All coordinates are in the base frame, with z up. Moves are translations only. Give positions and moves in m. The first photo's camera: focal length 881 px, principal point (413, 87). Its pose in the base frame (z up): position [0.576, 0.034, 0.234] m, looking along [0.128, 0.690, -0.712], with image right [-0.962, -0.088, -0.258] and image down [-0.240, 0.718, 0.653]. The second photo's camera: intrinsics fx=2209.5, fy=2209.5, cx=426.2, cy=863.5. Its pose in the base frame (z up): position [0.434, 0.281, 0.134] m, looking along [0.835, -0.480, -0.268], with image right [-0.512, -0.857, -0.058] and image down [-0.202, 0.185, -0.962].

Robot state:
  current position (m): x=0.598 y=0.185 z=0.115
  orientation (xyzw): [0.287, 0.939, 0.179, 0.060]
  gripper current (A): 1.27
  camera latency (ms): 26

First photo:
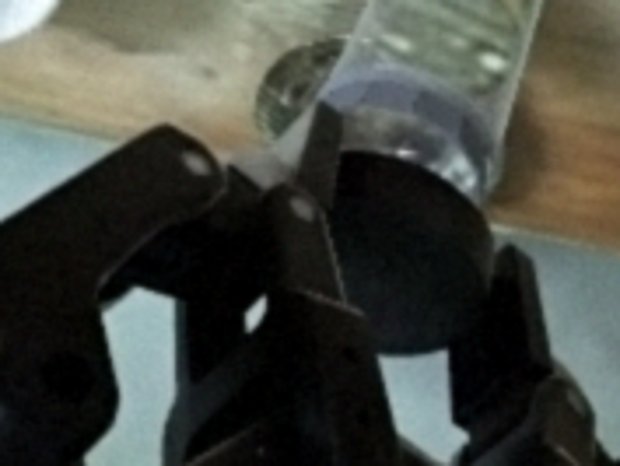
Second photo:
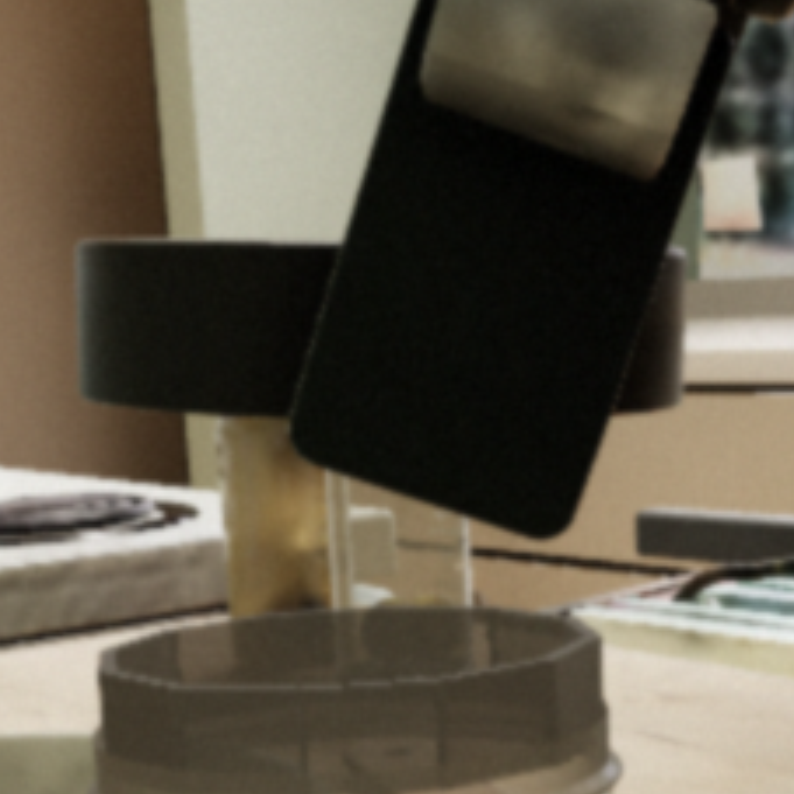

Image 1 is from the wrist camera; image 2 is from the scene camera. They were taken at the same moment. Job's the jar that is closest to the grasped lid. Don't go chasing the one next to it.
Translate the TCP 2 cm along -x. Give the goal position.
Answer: x=0.578 y=0.185 z=0.115
